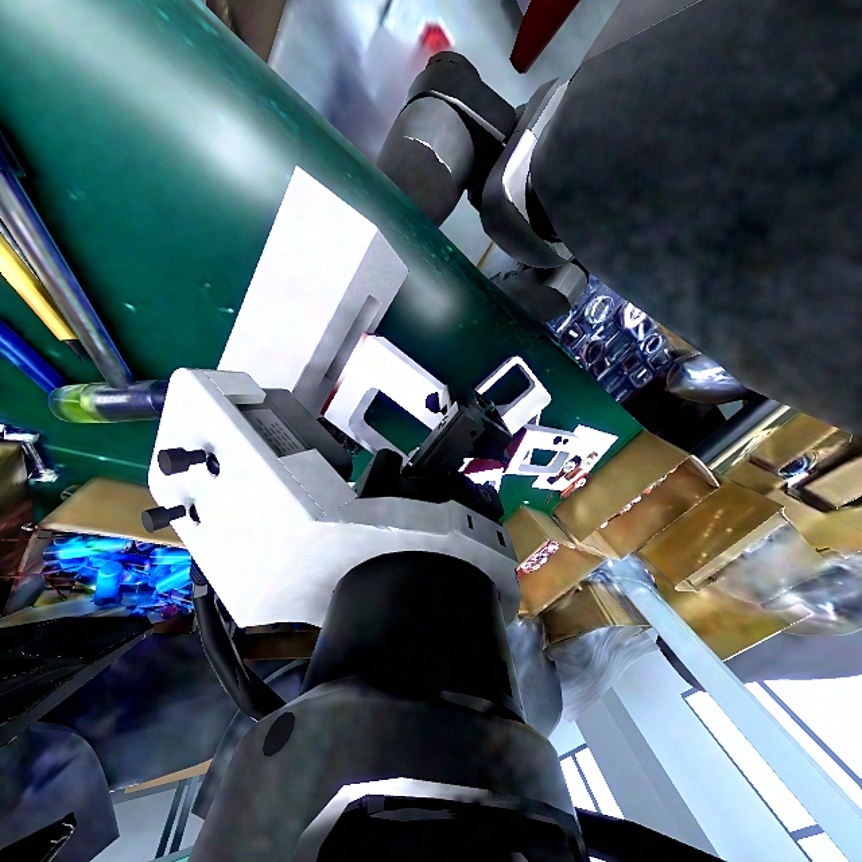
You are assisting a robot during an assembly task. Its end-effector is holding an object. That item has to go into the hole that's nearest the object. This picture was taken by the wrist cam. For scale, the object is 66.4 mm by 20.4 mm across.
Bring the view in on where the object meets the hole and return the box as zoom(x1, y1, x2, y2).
zoom(300, 270, 550, 520)
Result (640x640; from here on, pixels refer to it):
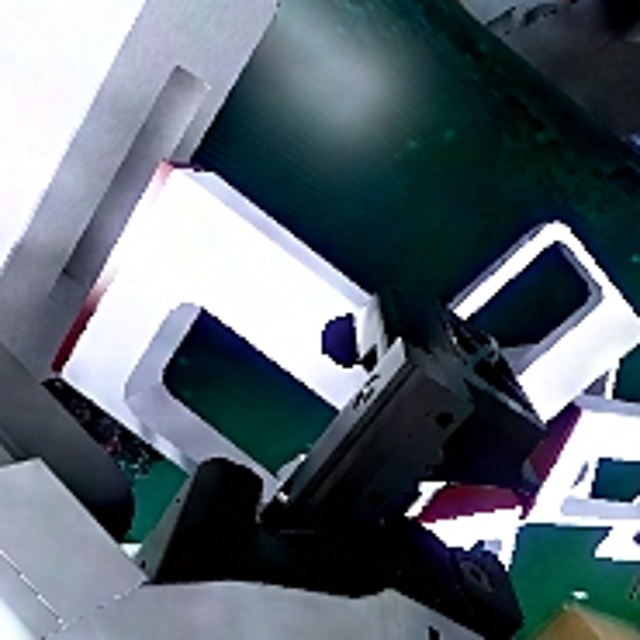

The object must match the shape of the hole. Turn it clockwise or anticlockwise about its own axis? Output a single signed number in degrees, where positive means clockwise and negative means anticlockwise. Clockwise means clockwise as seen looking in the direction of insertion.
+5

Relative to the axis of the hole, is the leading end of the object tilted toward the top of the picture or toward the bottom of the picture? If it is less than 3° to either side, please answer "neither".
neither

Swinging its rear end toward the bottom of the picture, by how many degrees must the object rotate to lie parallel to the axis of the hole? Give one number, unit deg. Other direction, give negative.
-1

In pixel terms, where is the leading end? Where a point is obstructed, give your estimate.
(122, 268)

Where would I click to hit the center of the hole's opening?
(128, 193)

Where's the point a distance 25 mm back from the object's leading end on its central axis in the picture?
(195, 325)

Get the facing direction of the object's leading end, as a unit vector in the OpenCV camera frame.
[-0.78, -0.62, 0.01]

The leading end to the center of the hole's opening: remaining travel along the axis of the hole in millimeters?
10.2 mm

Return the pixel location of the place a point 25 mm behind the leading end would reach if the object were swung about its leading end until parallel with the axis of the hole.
(197, 324)

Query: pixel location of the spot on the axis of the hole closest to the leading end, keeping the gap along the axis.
(159, 216)
